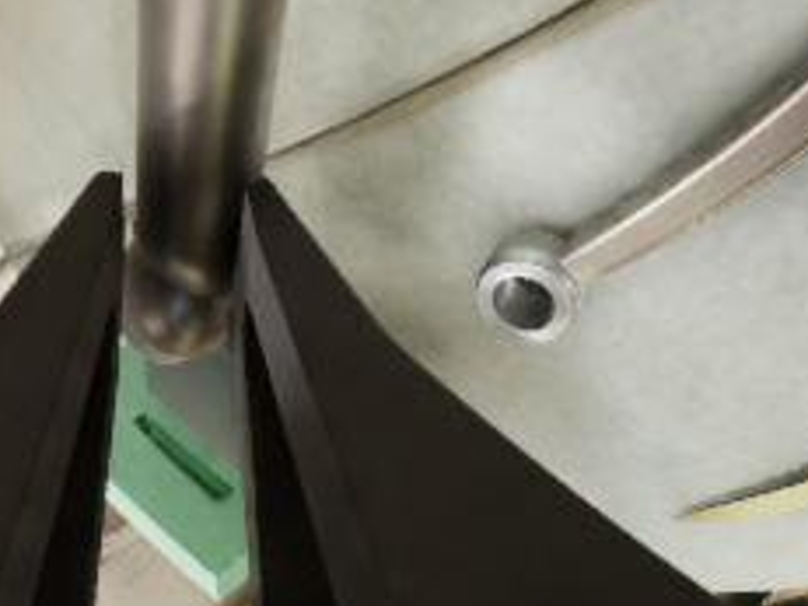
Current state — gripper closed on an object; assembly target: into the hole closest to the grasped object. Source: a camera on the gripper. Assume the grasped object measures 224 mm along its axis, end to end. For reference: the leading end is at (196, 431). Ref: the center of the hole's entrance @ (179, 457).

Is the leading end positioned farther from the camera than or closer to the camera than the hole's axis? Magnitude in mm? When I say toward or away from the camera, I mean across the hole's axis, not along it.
7 mm closer
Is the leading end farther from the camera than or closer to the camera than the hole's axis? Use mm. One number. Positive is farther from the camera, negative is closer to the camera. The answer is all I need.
-7
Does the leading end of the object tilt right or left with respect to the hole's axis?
left
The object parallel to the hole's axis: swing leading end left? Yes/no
no
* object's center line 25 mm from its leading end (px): (201, 374)
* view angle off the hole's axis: 25°
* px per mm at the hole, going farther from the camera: 3.4
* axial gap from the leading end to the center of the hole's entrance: 27 mm
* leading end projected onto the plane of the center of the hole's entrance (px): (202, 477)
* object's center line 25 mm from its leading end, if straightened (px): (188, 373)
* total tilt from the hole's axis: 5°
